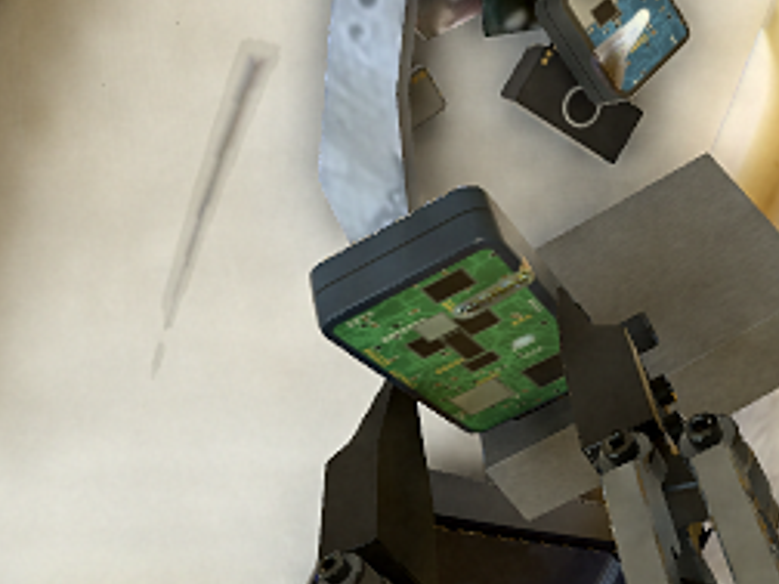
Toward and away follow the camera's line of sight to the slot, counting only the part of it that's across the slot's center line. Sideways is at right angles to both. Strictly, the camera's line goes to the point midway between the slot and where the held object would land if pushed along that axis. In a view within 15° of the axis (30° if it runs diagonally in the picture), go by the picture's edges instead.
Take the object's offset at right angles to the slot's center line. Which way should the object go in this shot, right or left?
It should go right.

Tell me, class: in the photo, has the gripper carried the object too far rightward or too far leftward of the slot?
It has carried it too far leftward.

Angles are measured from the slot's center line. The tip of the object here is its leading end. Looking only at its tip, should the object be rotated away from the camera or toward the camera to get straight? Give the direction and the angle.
Toward the camera, 26°
